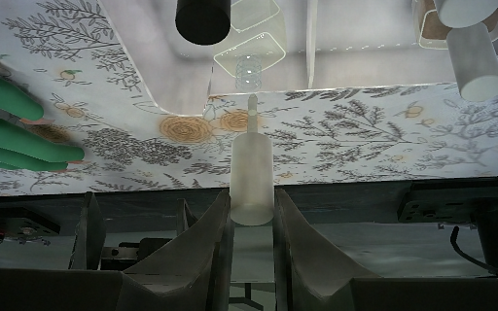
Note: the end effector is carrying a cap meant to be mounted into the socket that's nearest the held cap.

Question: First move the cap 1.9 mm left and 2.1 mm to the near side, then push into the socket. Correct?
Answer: Not yet. That move goes the wrong way. Tilt the cap's tail end 9.4 degrees to the far side, pivoting on its leading end. Shift the cap 1.9 mm left and 2.1 mm to the far side. Then guide it straight in.
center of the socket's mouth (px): (248, 86)
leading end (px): (252, 95)
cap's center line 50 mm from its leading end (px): (251, 197)
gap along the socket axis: 6.1 mm
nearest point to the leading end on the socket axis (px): (248, 98)
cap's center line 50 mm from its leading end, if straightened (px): (250, 207)
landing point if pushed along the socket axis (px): (252, 83)
